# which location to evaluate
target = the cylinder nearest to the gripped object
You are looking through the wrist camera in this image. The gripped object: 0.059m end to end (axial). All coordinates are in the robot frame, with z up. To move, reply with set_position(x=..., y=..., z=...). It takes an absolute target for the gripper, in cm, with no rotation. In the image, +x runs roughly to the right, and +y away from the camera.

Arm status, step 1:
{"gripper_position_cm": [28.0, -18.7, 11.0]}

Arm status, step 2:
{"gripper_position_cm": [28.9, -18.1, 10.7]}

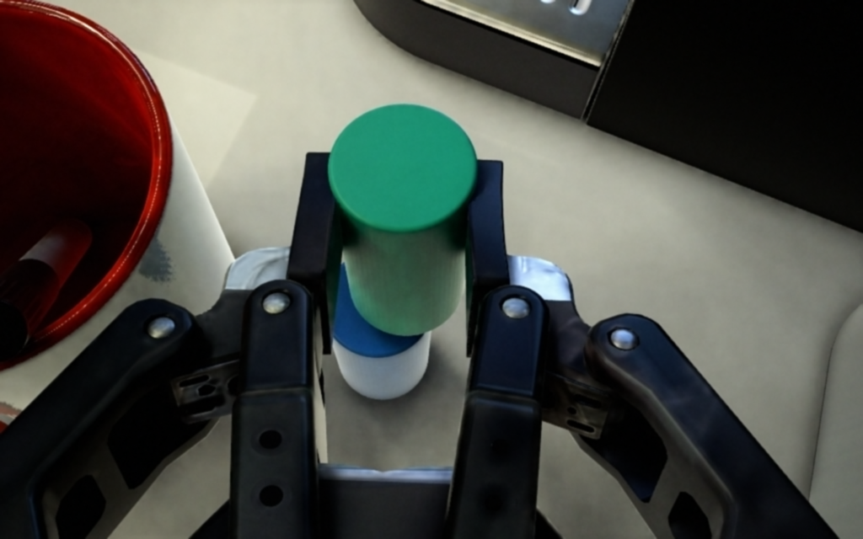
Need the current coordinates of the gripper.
[28.9, -18.1, 10.7]
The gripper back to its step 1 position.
set_position(x=28.0, y=-18.7, z=11.0)
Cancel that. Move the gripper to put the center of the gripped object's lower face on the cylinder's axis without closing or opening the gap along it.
set_position(x=28.1, y=-18.4, z=10.7)
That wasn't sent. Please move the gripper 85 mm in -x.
set_position(x=20.4, y=-18.1, z=10.7)
